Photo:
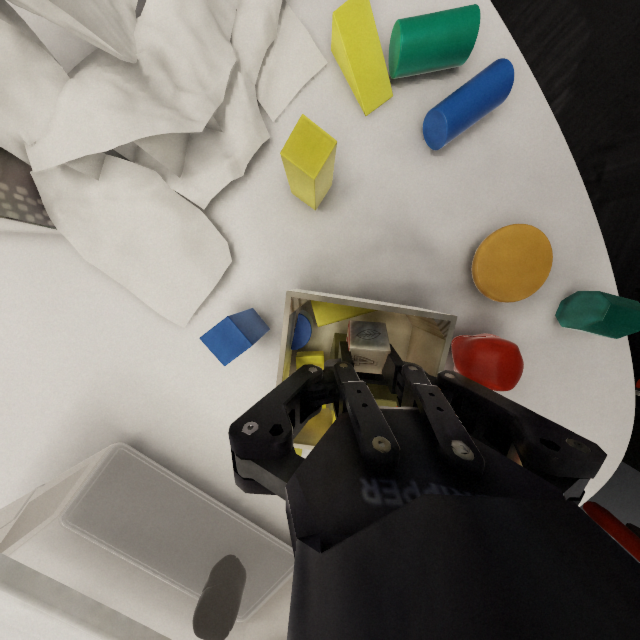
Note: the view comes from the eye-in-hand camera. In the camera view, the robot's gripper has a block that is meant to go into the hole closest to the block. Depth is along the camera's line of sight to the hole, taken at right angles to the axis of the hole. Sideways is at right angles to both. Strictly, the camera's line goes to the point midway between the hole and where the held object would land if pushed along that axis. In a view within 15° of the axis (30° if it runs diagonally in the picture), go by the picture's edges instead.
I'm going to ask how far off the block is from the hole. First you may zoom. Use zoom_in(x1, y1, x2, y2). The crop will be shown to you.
zoom_in(300, 330, 400, 430)
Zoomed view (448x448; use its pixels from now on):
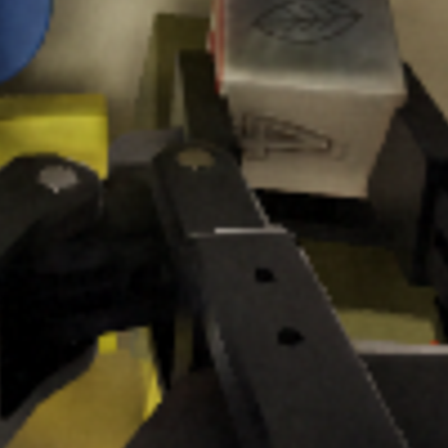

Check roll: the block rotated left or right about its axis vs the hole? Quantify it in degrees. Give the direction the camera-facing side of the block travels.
left, 2°

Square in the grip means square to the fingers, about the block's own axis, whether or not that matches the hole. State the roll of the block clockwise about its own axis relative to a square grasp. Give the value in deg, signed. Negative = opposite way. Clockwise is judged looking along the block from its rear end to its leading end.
3
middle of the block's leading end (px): (280, 126)
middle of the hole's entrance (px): (275, 143)
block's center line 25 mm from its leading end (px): (301, 36)
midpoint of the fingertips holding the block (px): (284, 102)
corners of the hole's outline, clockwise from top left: (191, 68), (345, 86), (371, 229), (194, 209)
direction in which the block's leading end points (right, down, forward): [-0.01, 0.75, 0.67]
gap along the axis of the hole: 4.7 mm
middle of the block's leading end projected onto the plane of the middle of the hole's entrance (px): (274, 141)
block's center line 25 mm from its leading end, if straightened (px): (315, 39)
